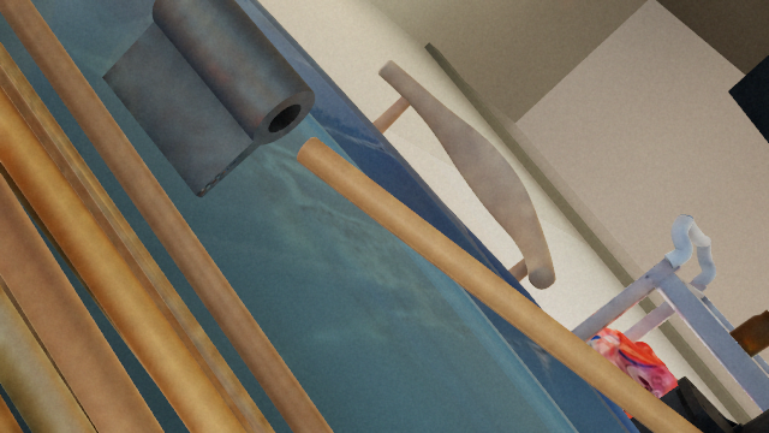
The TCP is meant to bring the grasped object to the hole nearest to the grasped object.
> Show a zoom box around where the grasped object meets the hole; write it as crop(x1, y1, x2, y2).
crop(210, 40, 420, 250)
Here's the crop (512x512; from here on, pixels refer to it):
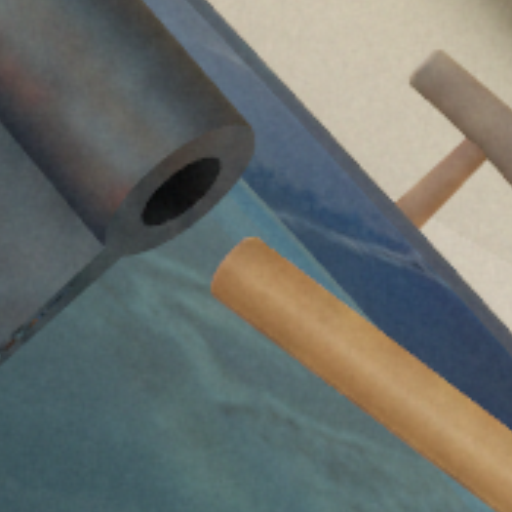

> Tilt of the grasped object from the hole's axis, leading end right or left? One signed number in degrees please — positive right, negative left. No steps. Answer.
-12

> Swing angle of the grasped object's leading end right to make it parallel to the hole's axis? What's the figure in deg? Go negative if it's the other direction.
+12

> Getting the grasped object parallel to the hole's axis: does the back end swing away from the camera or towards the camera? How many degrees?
towards, 3°

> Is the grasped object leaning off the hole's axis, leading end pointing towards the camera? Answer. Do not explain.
yes

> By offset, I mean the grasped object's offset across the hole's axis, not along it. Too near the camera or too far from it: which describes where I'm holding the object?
Too far from it.
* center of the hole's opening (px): [181, 191]
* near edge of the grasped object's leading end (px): [224, 255]
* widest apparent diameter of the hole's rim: 100 px
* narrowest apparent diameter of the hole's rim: 37 px
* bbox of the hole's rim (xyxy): [141, 157, 220, 226]
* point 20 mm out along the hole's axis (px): [313, 348]
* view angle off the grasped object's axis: 75°
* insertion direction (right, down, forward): [-0.64, -0.75, 0.16]

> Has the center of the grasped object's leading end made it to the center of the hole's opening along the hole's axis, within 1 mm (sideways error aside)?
no
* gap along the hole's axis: 8 mm
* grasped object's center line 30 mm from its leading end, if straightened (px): [430, 500]
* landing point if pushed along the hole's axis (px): [183, 206]
